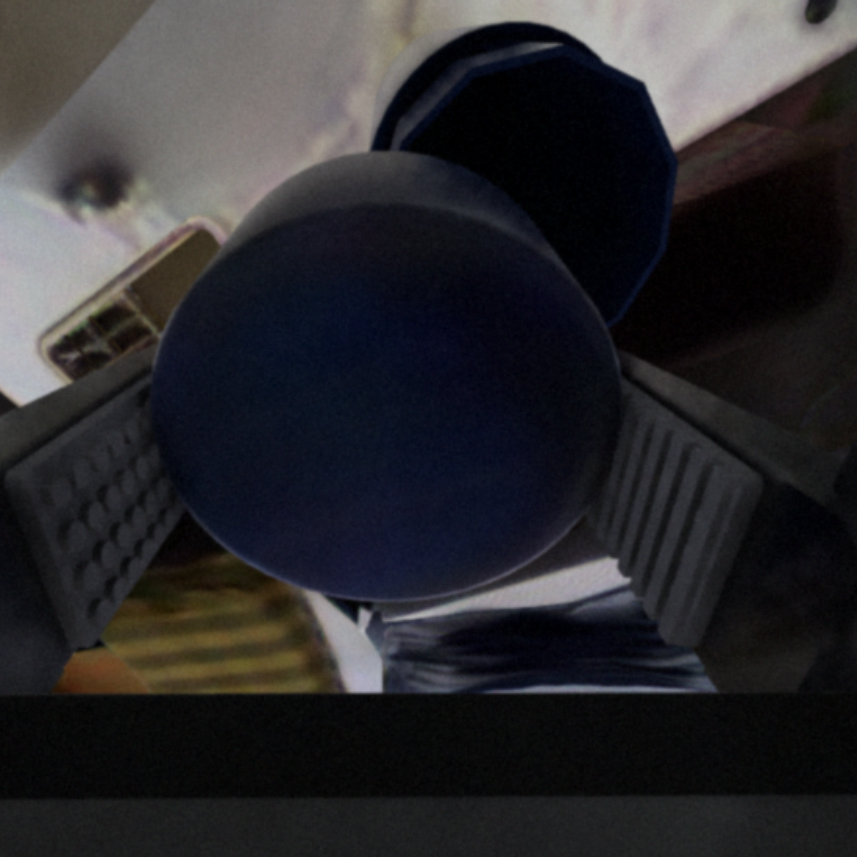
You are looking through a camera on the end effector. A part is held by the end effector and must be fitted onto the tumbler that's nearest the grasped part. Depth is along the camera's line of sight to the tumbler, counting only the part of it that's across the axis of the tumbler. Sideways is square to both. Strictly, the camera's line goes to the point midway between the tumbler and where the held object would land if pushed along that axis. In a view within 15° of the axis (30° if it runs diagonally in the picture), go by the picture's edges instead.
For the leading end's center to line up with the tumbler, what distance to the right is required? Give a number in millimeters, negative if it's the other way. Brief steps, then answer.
Leading end at (388, 357), tumbler at (523, 239)
Gap along the axis ≈ 21.2 mm
Pushed straight on, it lands at (387, 312)
Its miss has a component of 150.9 px to the left
Scale that way ≈ 4.85 px/mm
Offset = 150.9 / 4.85 = 31.1 mm
Answer: 31.1
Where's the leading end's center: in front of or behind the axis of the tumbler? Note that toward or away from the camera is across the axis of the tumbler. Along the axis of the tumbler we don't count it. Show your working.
Leading end at (388, 357), tumbler at (523, 239)
Gap along the axis ≈ 21.2 mm
Pushed straight on, it lands at (387, 312)
Its miss has a component of 20.1 px away from the viewer
Scale that way ≈ 4.73 px/mm
Offset = 20.1 / 4.73 = 4.2 mm
Answer: Behind
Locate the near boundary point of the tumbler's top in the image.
(488, 59)
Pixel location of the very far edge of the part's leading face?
(439, 481)
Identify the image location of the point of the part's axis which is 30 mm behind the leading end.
(387, 452)
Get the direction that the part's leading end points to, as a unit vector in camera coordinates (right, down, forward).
[-0.01, -0.67, 0.74]
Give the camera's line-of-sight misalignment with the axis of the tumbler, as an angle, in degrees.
20°
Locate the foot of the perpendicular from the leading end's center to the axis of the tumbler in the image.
(548, 275)
